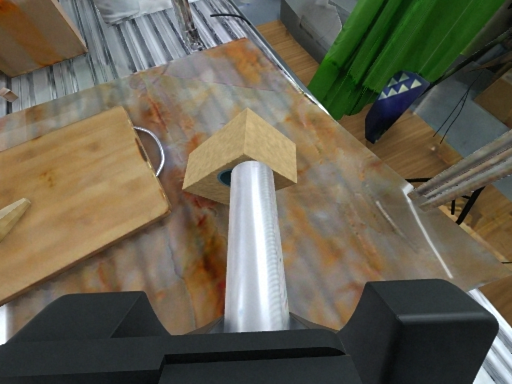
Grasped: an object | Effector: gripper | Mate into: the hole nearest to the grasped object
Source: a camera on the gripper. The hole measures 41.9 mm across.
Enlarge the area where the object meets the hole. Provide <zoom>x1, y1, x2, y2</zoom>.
<zoom>170, 80, 400, 310</zoom>
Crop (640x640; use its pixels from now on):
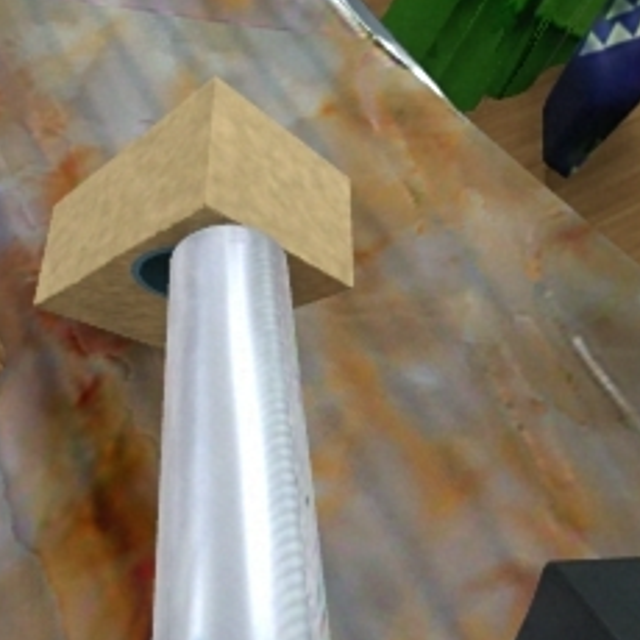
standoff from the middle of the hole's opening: 6.5 mm
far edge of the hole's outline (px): x=191, y=299
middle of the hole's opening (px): x=192, y=277
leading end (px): x=228, y=263
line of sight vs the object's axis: 49°
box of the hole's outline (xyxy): [139, 250, 244, 299]
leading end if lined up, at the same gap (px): x=190, y=291
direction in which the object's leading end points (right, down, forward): [-0.04, -0.81, 0.58]
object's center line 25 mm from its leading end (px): x=230, y=321
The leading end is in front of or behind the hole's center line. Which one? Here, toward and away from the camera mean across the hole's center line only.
in front
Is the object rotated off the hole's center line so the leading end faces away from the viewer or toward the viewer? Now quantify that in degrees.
12° away
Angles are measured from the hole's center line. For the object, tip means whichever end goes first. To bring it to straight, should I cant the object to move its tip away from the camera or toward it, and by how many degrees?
Tip toward the camera, 12°
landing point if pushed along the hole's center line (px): x=229, y=248
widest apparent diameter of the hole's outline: 106 px
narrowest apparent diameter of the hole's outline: 48 px
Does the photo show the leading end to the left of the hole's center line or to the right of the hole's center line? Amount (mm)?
13.2 mm right
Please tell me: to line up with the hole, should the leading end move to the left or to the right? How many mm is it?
13.2 mm left
